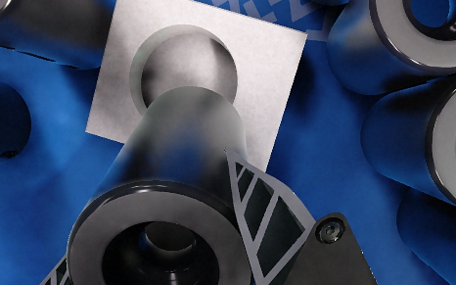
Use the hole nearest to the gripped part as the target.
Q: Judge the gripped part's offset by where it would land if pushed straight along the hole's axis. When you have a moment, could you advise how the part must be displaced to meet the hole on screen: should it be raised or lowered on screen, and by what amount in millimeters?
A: Raised, 28.3 mm
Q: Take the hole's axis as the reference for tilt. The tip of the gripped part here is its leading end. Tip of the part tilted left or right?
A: Left
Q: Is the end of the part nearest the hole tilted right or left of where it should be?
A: left
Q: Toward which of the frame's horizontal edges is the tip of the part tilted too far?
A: Toward the top edge
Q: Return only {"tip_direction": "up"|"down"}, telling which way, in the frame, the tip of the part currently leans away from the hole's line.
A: {"tip_direction": "up"}
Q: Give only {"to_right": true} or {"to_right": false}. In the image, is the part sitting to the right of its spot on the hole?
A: {"to_right": true}
